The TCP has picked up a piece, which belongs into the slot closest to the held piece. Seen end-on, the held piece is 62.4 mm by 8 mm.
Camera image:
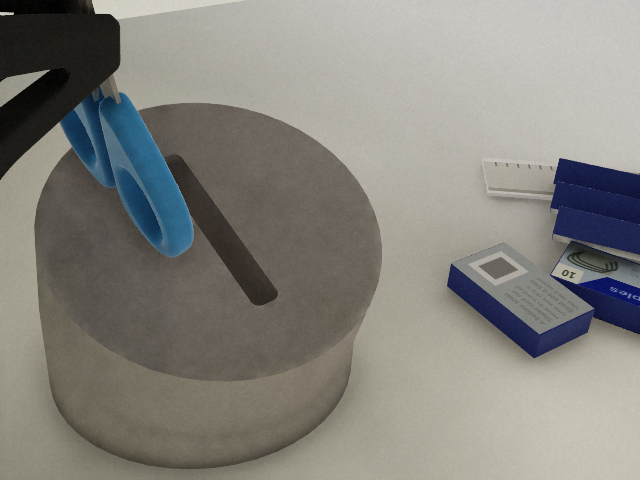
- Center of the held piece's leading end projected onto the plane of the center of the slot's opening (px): (128, 225)
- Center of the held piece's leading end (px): (130, 201)
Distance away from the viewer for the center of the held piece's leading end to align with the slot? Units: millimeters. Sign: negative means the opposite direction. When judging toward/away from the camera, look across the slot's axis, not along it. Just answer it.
4.1
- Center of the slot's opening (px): (214, 226)
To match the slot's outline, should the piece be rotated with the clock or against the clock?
with
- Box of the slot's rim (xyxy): [156, 154, 277, 304]
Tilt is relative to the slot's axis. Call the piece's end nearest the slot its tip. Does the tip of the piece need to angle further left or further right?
Further left
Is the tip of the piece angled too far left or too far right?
Too far right
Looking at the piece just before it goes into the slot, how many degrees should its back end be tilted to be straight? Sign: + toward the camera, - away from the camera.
-7°
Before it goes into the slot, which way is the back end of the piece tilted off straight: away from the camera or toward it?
The back end is tilted 7° toward the camera.
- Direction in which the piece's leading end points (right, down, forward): [-0.03, 0.51, 0.86]
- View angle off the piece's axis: 34°
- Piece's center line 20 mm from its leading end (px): (119, 163)
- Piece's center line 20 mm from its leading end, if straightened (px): (133, 157)
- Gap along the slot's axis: 11.8 mm
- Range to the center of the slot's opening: 29.8 cm
